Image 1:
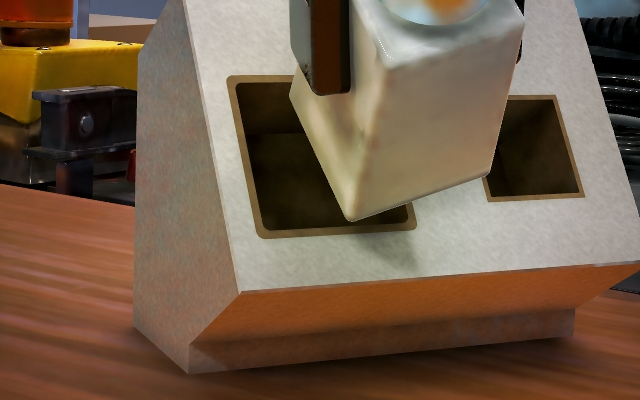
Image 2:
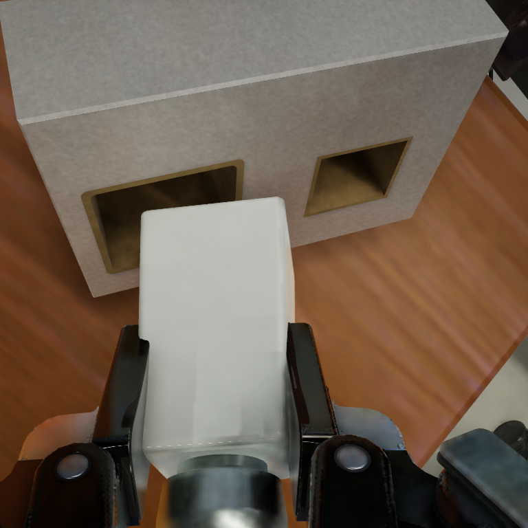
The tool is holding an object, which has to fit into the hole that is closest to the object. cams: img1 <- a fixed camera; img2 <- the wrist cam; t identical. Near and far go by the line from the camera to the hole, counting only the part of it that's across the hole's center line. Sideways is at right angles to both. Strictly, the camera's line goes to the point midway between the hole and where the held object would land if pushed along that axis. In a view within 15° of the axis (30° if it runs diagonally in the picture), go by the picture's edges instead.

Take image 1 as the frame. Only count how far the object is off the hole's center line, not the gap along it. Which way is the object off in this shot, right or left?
It's off to the right.
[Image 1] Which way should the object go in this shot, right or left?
It should go left.
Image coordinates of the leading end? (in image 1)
x=388, y=135
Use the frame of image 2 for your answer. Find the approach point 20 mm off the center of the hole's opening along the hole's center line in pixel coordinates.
x=189, y=285
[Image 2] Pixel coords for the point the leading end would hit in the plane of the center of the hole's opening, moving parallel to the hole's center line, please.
x=212, y=213
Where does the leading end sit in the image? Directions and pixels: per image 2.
x=223, y=244
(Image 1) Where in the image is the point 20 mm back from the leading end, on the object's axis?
x=400, y=88
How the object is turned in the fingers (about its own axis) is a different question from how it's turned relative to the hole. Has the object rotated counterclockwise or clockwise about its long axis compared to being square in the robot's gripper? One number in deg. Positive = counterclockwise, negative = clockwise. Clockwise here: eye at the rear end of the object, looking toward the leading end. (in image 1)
9
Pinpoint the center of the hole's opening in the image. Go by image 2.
x=170, y=221
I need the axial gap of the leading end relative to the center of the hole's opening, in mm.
10.5 mm
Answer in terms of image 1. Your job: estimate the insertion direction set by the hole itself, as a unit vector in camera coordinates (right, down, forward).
[-0.38, 0.39, 0.84]
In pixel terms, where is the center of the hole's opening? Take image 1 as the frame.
x=322, y=153
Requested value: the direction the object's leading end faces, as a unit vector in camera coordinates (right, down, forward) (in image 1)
[-0.08, 0.45, 0.89]
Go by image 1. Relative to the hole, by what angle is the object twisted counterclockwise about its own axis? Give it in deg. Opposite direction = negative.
10
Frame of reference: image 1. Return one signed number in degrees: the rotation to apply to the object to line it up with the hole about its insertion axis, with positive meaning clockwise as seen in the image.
10
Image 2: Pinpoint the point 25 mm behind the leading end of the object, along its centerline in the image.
x=223, y=328
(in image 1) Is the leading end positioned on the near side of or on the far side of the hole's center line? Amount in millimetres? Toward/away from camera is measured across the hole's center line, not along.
Far side, 8.6 mm
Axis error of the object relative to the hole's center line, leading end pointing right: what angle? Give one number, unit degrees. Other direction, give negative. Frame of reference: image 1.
15
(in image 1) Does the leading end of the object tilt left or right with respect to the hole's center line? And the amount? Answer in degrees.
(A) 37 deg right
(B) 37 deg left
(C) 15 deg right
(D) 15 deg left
C
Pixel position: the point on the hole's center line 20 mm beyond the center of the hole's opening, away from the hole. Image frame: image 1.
x=357, y=114
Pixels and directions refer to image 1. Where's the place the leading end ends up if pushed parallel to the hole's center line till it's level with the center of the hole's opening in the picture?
x=369, y=154
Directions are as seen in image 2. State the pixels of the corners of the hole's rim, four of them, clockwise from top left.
x=89, y=196, x=237, y=164, x=233, y=241, x=113, y=270
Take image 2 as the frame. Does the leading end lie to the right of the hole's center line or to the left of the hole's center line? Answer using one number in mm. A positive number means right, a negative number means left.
11.5
